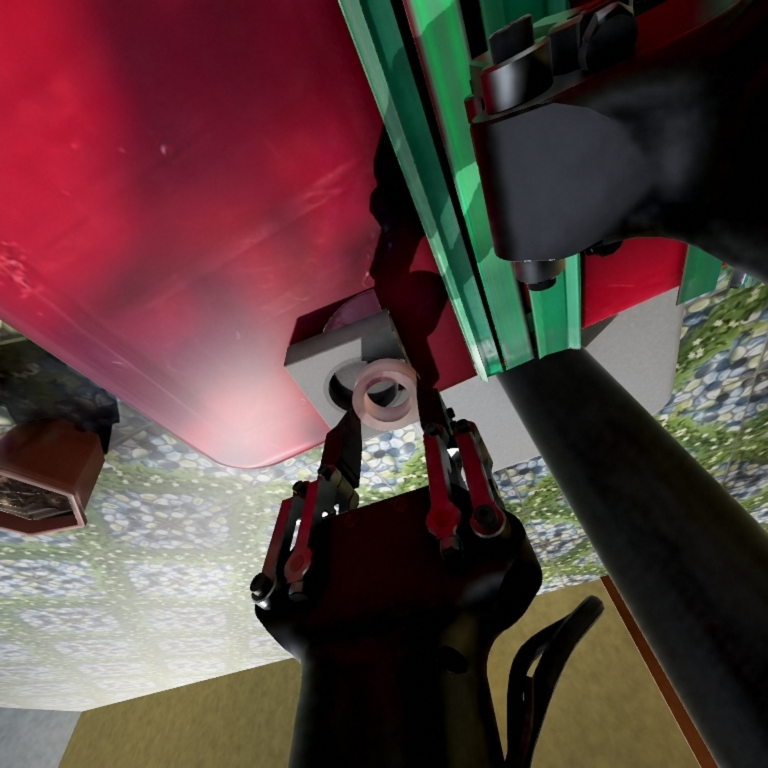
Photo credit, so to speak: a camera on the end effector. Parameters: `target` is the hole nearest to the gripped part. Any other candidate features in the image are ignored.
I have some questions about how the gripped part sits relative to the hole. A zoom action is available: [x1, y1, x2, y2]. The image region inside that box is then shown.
[290, 270, 490, 470]
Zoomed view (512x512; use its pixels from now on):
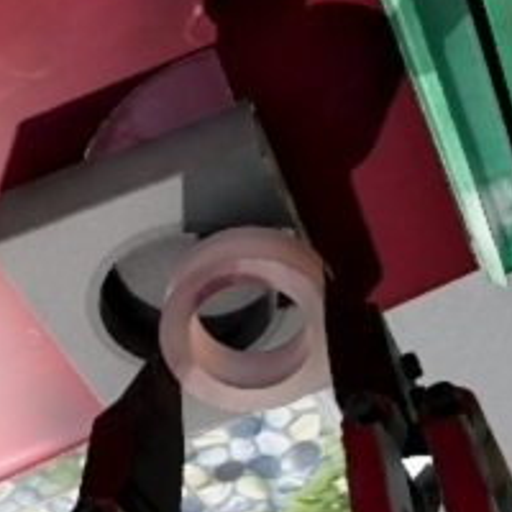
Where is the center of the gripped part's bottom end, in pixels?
[251, 303]
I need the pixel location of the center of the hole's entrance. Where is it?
[188, 304]
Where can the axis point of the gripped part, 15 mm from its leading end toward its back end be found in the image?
[250, 335]
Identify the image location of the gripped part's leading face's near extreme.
[246, 225]
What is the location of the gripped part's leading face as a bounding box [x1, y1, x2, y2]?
[166, 226, 336, 374]
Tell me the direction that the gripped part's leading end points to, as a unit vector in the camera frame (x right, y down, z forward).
[0.03, -0.48, 0.88]
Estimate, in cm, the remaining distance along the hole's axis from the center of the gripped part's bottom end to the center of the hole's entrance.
0.68 cm
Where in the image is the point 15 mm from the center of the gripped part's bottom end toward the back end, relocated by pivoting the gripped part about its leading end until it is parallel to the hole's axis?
[258, 345]
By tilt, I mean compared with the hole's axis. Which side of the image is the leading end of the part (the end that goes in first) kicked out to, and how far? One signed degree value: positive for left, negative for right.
-6.6°
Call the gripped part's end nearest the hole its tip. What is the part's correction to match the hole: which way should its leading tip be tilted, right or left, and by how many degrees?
Left, 6.6 degrees
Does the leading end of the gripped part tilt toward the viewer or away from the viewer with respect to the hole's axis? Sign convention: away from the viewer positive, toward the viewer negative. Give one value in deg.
12.5
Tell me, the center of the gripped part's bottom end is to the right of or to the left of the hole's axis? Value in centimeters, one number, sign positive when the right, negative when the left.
1.57
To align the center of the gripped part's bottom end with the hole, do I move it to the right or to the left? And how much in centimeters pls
Left, 1.57 cm
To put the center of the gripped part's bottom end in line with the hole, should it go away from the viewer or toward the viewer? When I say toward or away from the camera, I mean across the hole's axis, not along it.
Away
